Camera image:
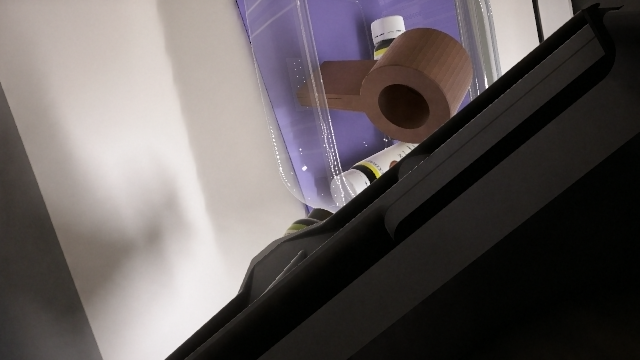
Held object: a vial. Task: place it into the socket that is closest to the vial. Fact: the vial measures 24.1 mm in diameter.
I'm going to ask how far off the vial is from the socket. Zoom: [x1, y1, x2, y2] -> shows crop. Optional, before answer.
[290, 50, 520, 280]
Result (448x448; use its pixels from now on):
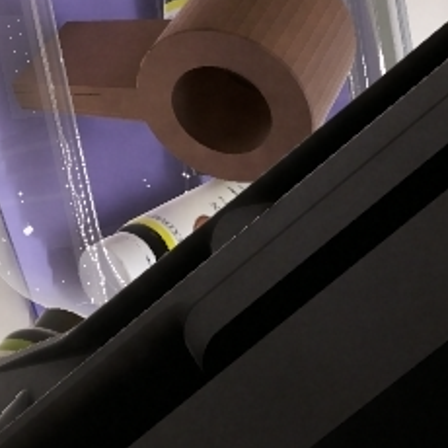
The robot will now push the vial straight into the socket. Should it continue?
No. Tilt the vial's rear end 2.2 deg toward the viewer, pivoting on its leading end. Shift the vial 2.2 mm away from the viewer. Then slide it straight in.
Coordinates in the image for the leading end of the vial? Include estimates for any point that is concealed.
[76, 335]
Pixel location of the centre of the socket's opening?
[220, 111]
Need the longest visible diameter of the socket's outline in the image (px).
107
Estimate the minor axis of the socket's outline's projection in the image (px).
79
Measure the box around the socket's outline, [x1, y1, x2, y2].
[171, 66, 271, 153]
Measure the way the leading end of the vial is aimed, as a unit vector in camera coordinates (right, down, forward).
[0.48, -0.72, 0.50]
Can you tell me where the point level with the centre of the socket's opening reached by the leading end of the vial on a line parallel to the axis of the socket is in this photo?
[223, 106]
